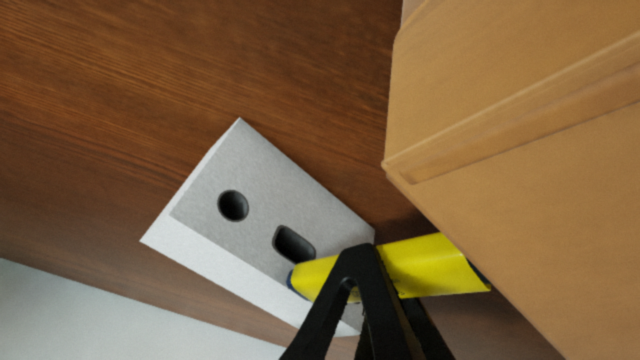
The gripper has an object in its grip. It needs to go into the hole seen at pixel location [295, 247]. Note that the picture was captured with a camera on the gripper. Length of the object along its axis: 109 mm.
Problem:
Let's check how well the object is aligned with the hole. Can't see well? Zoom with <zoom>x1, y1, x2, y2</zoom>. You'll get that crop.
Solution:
<zoom>210, 70, 500, 360</zoom>
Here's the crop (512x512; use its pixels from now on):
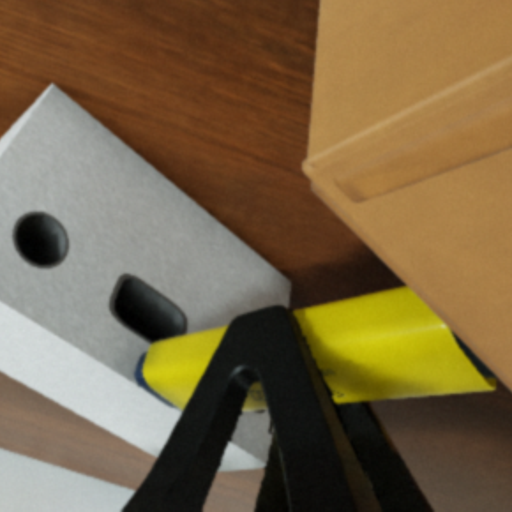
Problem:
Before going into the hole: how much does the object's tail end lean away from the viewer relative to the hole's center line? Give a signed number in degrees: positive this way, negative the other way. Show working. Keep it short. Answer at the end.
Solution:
Leading end at (156, 381)
50 mm back along its center line: (316, 357)
If it were straight, that would be at (300, 342)
The difference has a component of 10.9 px away from the viewer
At about 2.64 px/mm, that's 10.9 / 2.64 = 4.1 mm
Its tail end leans asin(4.1 / 50) = 5° that way, so its leading end points toward the viewer
Final answer: 5
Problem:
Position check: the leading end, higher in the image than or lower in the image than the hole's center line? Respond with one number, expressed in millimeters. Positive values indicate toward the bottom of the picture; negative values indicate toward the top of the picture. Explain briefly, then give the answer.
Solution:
Leading end at (156, 381), hole at (150, 314)
Gap along the axis ≈ 4.6 mm
Pushed straight in, it lands at (146, 384)
Its miss has a component of 64.8 px toward the bottom of the picture
Scale that way ≈ 3.53 px/mm
Offset = 64.8 / 3.53 = 18.4 mm
Final answer: 18.4
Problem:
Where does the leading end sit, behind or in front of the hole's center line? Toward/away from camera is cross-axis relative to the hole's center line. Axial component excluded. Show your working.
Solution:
Leading end at (156, 381), hole at (150, 314)
Gap along the axis ≈ 4.6 mm
Pushed straight in, it lands at (146, 384)
Its miss has a component of 23.6 px toward the viewer
Scale that way ≈ 2.68 px/mm
Offset = 23.6 / 2.68 = 8.8 mm
Final answer: In front
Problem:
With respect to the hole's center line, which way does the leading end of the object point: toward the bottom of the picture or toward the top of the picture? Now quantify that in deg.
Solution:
Up, 5 degrees
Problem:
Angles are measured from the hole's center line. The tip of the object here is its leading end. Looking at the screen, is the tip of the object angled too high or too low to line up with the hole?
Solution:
Too high
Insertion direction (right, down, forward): [-0.67, 0.40, 0.63]
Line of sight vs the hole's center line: 41 degrees
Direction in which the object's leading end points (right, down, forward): [-0.74, 0.32, 0.59]
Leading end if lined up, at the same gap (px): (160, 310)
